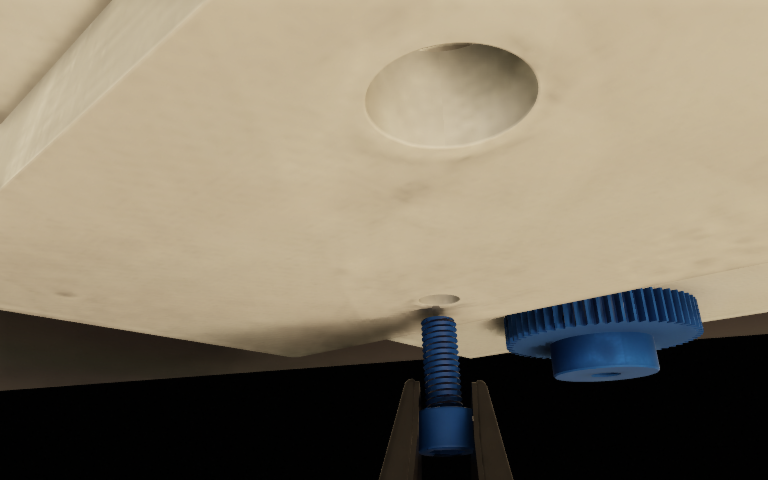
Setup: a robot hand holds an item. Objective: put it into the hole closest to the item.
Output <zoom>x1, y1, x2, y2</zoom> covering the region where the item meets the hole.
<zoom>320, 250, 530, 460</zoom>
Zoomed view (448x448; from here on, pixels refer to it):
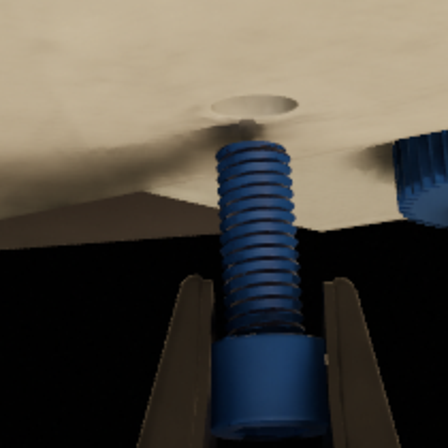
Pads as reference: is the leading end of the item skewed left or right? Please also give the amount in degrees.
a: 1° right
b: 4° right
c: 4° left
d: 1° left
c
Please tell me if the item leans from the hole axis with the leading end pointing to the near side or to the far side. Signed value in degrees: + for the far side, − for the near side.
7
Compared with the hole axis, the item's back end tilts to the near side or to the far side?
Near side
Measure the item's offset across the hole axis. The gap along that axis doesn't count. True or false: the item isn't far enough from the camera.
False
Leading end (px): [252, 154]
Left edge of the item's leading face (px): [215, 156]
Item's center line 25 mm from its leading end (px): [269, 393]
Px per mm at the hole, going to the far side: 2.6
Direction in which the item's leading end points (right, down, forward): [-0.02, -0.88, 0.48]
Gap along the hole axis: 3.2 mm
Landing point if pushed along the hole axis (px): [251, 125]
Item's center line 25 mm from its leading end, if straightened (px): [266, 397]
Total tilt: 7°
